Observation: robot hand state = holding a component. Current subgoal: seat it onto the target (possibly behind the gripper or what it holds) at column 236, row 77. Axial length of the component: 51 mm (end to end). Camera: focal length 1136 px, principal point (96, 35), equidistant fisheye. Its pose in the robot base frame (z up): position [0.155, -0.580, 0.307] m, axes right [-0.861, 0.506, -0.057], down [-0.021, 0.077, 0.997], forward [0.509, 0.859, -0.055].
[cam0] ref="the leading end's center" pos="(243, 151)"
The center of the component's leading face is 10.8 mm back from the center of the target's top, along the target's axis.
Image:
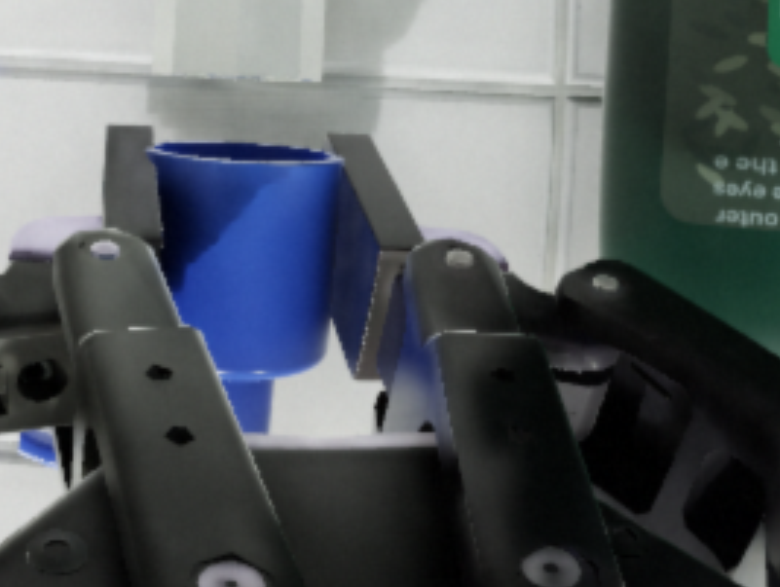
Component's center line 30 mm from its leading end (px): (230, 347)
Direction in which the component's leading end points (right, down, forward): [0.05, -1.00, 0.00]
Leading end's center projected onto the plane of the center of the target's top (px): (247, 78)
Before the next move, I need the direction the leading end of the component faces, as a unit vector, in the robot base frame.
[-0.02, -0.06, -1.00]
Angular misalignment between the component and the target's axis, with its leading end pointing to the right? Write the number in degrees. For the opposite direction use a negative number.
0
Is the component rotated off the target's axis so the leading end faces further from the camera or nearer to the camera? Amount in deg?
Nearer, 3°
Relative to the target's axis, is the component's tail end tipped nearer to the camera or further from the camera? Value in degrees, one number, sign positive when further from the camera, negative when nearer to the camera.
3
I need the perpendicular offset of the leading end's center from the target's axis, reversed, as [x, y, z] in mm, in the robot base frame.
[1.4, -0.9, 0.0]
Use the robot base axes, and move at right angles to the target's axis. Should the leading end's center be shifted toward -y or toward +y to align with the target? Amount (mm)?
-y, 0.9 mm
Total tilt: 3°
